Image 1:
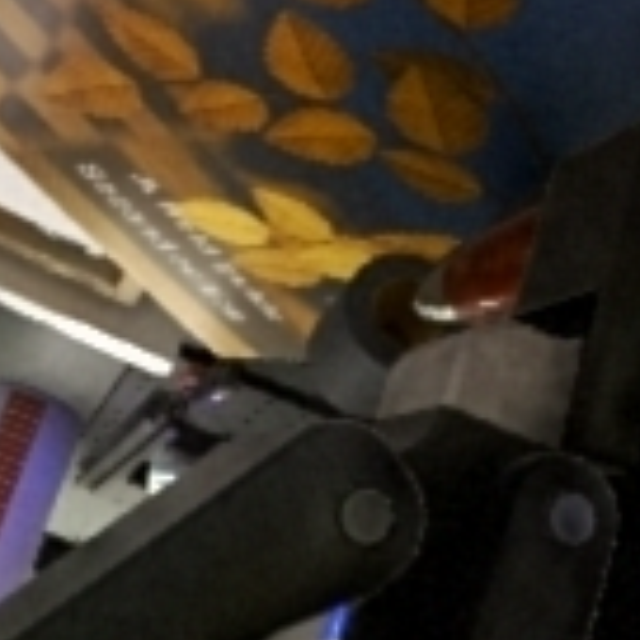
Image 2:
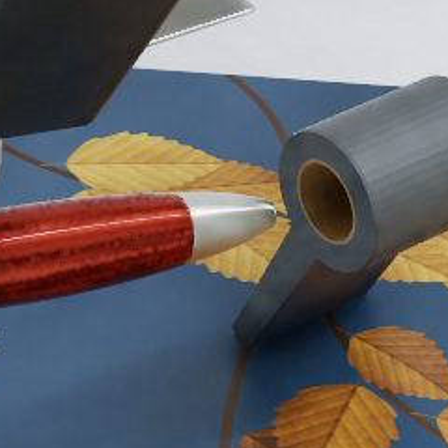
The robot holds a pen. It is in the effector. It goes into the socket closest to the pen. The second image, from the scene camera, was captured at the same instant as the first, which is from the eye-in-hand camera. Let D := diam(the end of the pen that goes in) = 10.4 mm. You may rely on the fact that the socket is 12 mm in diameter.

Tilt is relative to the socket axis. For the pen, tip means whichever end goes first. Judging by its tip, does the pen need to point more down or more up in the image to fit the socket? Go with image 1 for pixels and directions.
down

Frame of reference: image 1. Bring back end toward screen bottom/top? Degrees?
Toward screen top, 10.0°

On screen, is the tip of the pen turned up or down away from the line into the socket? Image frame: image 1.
up

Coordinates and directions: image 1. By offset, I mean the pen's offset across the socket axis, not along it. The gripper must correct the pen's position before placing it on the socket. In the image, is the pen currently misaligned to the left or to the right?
To the left

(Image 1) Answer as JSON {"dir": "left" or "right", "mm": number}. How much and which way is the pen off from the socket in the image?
{"dir": "left", "mm": 1.0}

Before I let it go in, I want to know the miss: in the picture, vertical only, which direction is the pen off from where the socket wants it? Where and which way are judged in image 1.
Down

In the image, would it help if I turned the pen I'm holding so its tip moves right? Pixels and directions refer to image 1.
Yes

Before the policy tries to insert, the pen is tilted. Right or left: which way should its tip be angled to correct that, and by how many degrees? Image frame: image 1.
Right, 6.8 degrees

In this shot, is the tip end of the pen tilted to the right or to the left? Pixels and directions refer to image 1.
It's tilted to the left.
